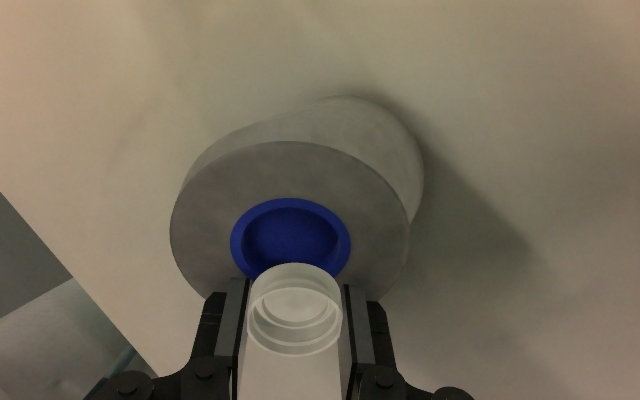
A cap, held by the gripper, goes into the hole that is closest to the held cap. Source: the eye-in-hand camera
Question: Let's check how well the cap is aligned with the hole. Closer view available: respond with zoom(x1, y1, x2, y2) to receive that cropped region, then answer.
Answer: zoom(150, 130, 420, 400)
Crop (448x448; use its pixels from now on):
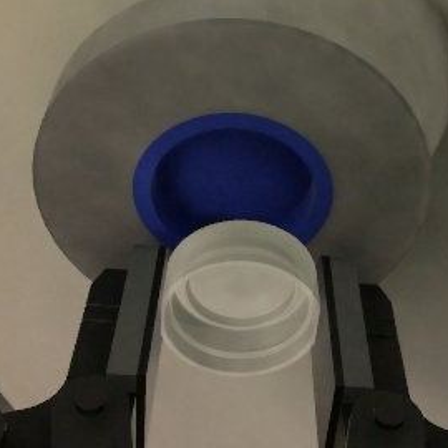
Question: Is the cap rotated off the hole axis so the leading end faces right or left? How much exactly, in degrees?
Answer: 1° left
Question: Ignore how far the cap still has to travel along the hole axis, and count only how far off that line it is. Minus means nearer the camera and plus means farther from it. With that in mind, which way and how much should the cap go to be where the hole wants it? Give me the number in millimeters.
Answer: -20.2 mm
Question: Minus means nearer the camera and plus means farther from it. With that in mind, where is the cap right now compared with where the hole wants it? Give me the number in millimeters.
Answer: +20.2 mm
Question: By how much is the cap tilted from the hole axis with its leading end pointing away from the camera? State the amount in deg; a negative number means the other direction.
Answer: +1
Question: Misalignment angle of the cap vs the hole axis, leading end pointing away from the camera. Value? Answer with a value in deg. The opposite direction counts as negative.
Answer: +1
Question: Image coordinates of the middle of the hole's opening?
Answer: (233, 195)
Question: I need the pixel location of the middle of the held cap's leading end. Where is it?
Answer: (241, 275)
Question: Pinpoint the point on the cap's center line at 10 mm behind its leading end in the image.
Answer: (240, 310)
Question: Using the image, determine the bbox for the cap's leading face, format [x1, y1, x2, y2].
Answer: [165, 218, 316, 328]
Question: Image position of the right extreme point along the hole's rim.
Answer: (314, 199)
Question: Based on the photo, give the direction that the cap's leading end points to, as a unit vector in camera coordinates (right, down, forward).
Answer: [-0.02, -0.55, 0.83]
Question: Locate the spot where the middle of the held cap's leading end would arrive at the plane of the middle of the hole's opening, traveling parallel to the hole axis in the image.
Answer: (241, 269)
